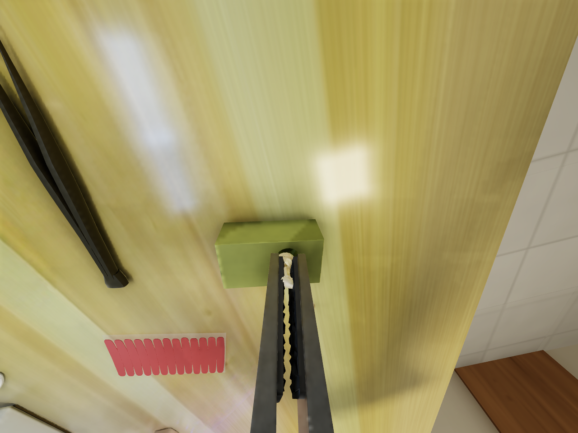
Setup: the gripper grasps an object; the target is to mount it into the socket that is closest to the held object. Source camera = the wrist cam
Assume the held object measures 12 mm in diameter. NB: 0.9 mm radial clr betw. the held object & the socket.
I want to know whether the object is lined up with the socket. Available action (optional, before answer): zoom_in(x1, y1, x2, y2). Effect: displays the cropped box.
zoom_in(230, 230, 330, 330)
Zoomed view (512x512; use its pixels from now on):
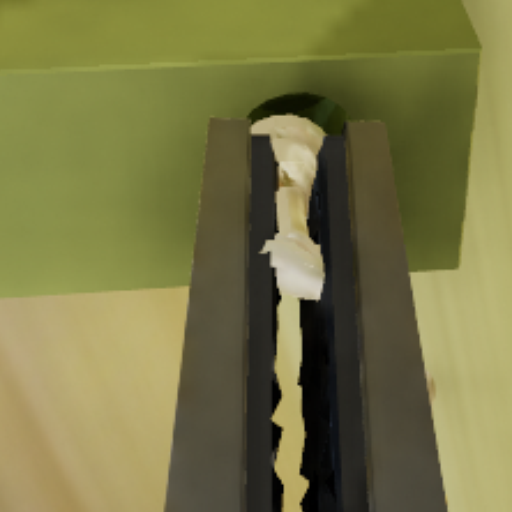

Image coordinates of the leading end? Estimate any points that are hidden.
(283, 165)

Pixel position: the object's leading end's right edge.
(337, 158)

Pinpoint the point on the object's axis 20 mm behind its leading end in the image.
(295, 256)

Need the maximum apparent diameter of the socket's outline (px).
121 px

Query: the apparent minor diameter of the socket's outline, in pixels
95 px

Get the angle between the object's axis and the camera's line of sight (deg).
24 deg

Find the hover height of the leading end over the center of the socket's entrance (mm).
4.1 mm

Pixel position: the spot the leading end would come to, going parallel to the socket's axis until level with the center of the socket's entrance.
(281, 141)

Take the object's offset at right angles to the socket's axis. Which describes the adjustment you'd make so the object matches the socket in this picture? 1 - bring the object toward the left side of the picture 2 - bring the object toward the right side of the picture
2

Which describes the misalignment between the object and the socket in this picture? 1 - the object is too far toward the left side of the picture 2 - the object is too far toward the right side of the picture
1

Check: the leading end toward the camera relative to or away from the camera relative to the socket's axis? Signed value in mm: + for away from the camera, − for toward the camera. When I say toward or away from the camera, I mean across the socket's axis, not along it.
-0.4

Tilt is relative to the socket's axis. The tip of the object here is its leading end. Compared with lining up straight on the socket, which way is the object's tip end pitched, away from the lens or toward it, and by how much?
Away from the lens, 16°

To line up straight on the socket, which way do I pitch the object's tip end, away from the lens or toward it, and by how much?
Toward the lens, 16°
